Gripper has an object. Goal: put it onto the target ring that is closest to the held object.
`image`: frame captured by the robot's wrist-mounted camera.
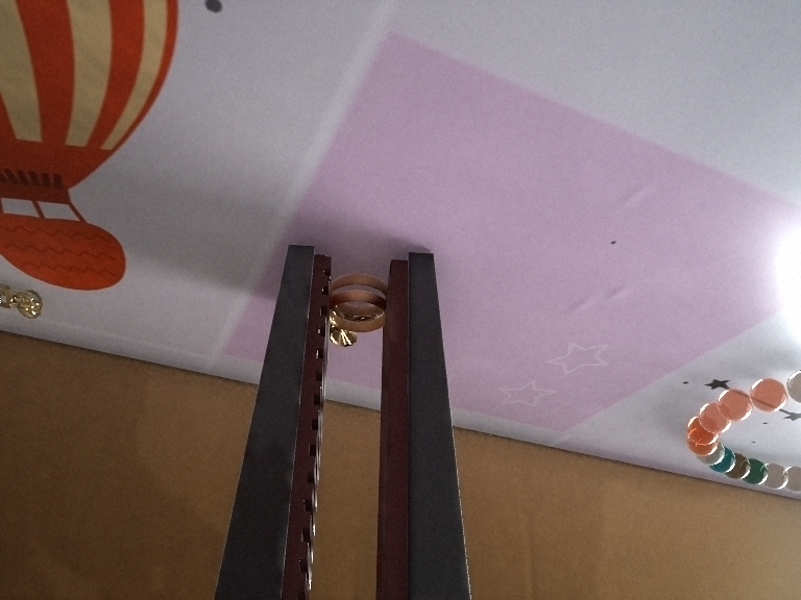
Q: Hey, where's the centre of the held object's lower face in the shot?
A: (356, 307)
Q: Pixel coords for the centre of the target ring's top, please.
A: (360, 301)
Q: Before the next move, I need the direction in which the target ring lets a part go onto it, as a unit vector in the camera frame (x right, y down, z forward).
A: [0.04, -0.84, 0.55]
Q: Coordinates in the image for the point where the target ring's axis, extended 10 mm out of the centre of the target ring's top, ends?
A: (356, 346)
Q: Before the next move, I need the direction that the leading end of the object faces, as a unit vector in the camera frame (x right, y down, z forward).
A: [0.01, -0.84, 0.54]
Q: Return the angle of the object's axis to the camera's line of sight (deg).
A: 58°
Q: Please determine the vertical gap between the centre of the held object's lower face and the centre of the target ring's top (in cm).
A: 0.1 cm
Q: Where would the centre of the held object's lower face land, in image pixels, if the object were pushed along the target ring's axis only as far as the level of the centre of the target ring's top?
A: (356, 301)
